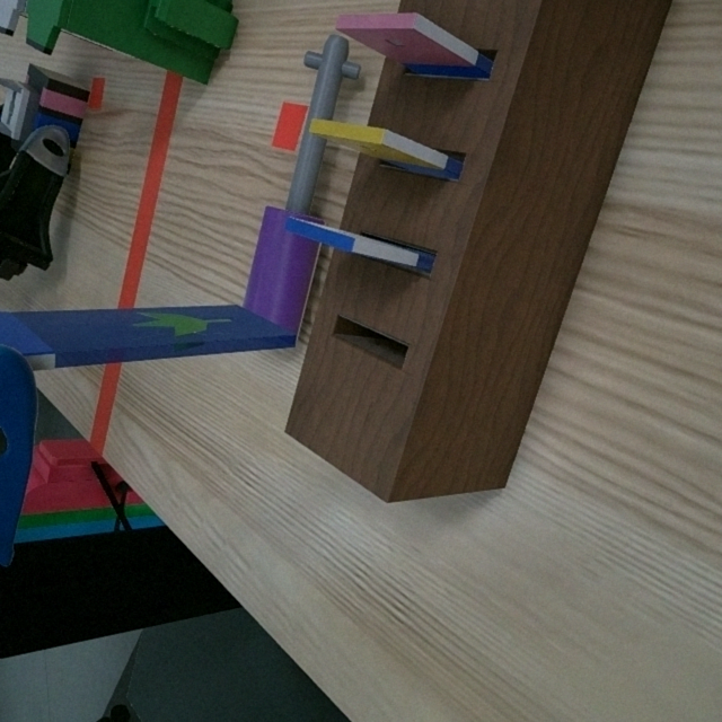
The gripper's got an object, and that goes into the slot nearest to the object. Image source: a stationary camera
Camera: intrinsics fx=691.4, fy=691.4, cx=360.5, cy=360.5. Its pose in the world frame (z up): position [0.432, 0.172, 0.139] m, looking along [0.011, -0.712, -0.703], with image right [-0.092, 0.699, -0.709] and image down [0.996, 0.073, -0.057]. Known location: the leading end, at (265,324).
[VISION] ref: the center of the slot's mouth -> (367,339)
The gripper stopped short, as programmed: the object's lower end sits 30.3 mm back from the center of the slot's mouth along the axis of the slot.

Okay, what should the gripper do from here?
Swing the object's rear end 8 deg up in the image, pivoting on its leading end. Shift the object 5 mm closer to the camera. Then push it straight in.

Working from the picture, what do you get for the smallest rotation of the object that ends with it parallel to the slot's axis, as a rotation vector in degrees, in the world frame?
[-1, -8, 0]

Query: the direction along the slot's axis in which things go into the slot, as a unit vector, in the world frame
[0.00, 0.00, -1.00]

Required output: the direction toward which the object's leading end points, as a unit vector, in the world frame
[-0.14, 0.03, -0.99]

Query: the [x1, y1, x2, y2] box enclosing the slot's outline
[330, 312, 408, 368]

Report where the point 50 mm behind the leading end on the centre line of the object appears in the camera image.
(51,337)

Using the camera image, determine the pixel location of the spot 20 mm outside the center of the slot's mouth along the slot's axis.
(310,332)

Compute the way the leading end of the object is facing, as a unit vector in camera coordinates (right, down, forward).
[0.73, -0.08, 0.68]

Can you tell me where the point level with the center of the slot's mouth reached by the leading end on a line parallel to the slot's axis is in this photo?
(354,335)

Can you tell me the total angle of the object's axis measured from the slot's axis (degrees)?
8 deg
